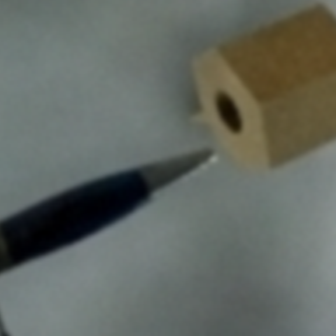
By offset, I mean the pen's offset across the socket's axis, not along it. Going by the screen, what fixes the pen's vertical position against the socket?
Bring it higher
